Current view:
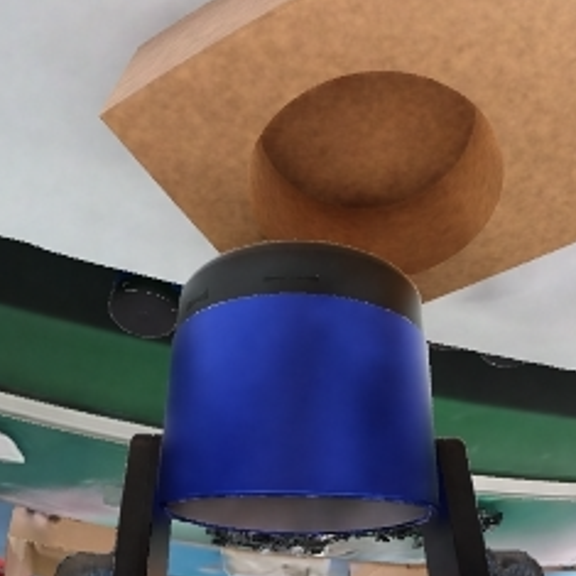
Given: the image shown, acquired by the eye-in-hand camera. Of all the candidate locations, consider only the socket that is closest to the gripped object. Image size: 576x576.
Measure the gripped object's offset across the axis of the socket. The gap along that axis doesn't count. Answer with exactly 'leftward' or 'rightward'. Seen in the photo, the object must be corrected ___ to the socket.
rightward

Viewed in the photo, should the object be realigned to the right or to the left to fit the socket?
Right

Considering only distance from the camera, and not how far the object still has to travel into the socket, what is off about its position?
It is too far from the camera

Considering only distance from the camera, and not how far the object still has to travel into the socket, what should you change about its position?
Move it closer to the camera

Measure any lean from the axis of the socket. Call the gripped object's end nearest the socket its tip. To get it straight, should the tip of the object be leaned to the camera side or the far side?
Lean it 15° to the far side.

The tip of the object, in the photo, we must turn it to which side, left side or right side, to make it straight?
left

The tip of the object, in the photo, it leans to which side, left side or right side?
right

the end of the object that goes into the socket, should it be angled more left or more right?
left
